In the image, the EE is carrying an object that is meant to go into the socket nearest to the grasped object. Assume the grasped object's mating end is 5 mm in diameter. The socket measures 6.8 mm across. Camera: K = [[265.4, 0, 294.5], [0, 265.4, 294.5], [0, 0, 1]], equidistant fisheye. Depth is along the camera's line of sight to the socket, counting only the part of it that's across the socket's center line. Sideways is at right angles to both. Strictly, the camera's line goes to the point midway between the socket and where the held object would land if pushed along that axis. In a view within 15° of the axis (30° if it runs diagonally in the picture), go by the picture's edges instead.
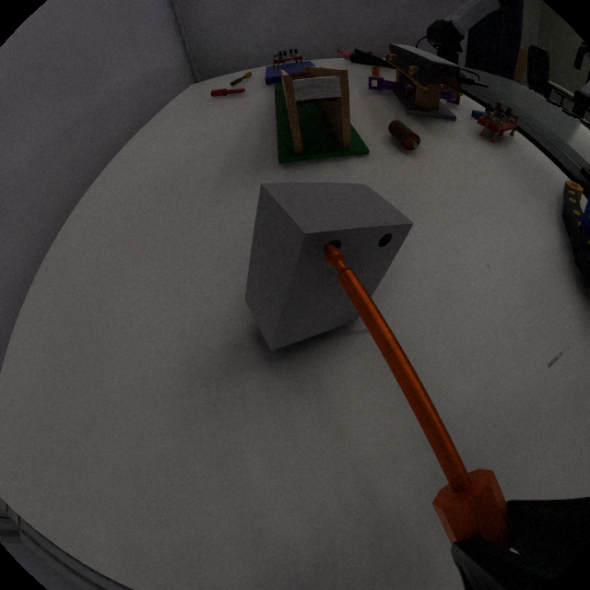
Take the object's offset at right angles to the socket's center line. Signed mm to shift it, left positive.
-0.8 mm
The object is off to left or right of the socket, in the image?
Left
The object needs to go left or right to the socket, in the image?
Right
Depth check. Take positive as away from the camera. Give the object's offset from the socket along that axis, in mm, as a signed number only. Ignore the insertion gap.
-5.0
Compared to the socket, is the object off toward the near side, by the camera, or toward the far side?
Toward the near side, 5.0 mm.
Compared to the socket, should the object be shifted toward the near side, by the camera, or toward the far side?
Toward the far side, 5.0 mm.
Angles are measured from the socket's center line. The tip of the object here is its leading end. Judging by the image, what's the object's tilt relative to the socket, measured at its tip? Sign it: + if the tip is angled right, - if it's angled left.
6.4°
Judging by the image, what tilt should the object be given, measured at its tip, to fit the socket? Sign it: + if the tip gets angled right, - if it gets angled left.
-6.4°
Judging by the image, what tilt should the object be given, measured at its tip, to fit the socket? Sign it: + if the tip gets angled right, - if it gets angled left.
-6.4°
